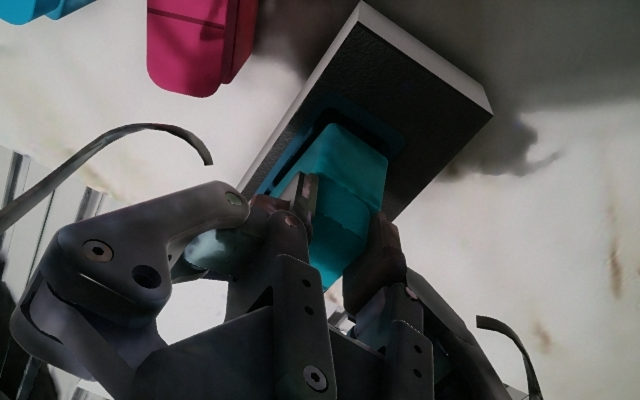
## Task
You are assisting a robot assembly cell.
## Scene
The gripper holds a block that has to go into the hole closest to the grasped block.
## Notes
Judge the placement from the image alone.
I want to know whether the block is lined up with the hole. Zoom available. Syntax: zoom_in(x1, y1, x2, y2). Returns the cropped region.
zoom_in(150, 40, 430, 320)
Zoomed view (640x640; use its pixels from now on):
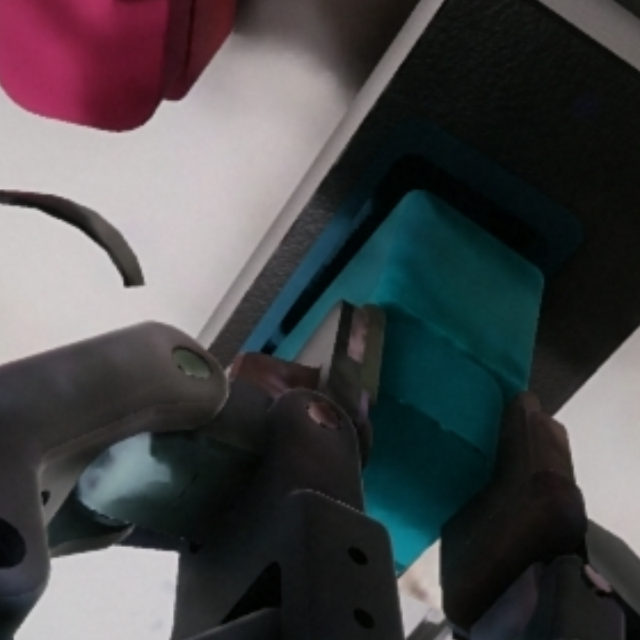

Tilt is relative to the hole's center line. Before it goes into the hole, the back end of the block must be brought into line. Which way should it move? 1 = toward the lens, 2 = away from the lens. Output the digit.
1

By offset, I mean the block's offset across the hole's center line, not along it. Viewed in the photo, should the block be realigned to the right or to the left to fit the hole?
Left

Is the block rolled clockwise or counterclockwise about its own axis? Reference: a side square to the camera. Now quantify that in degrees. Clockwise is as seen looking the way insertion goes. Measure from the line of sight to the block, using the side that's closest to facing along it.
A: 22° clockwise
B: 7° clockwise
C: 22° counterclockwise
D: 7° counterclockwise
A

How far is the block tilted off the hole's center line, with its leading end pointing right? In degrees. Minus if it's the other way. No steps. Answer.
3

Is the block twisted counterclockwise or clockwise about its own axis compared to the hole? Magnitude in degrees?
Clockwise, 3°

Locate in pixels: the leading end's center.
(390, 333)

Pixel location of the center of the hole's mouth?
(390, 314)

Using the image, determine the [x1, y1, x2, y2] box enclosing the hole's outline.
[240, 145, 558, 455]

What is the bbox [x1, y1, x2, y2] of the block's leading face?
[247, 180, 552, 459]

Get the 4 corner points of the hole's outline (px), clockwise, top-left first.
(406, 145), (558, 243), (377, 455), (240, 378)

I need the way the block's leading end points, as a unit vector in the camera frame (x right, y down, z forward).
[0.17, -0.60, 0.78]

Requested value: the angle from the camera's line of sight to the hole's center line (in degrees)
33°

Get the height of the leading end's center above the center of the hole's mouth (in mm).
7 mm

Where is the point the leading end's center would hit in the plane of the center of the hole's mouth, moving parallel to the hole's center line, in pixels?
(394, 315)
